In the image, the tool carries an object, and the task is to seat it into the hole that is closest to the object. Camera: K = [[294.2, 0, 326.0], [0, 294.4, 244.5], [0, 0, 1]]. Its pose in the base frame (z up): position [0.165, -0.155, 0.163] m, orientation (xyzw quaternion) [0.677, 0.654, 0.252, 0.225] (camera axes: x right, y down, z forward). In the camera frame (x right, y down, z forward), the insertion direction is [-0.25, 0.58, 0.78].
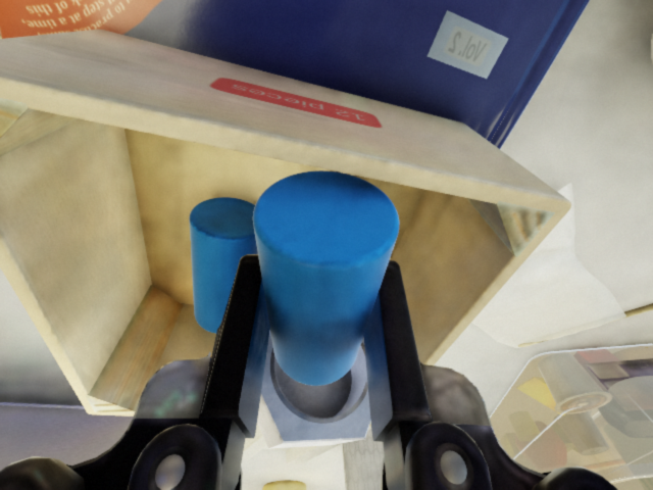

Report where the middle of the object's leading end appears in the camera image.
(316, 342)

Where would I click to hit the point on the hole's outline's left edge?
(274, 360)

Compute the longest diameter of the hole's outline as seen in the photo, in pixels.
101

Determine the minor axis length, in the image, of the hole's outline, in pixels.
92

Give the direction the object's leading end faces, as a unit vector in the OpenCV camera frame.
[-0.06, 0.69, 0.72]

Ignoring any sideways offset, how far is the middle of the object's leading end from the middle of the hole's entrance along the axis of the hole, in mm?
7.8 mm

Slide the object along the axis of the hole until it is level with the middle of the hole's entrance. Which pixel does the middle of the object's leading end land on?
(311, 348)

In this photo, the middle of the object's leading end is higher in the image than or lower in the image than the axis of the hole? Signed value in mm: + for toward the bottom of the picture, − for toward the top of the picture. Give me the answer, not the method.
-4.9

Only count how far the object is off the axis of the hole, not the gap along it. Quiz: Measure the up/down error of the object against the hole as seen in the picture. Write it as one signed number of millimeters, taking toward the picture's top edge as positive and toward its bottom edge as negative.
+4.9 mm

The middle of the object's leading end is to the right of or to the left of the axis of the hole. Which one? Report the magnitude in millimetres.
4.1 mm left

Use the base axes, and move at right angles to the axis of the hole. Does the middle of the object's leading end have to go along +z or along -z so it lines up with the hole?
+z

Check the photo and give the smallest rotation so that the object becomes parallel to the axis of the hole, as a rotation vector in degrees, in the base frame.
[-1, 7, -11]

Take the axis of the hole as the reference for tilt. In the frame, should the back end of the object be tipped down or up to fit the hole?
down

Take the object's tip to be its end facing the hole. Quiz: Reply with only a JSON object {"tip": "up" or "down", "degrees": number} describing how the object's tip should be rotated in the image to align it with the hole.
{"tip": "up", "degrees": 7}

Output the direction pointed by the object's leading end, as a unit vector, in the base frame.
[0.99, -0.07, -0.13]

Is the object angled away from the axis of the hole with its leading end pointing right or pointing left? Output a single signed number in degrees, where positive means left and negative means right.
-11

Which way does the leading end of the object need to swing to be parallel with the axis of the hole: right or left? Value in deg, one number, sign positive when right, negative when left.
-11

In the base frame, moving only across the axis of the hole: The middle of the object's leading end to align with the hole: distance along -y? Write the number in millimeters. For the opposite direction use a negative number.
-3.7
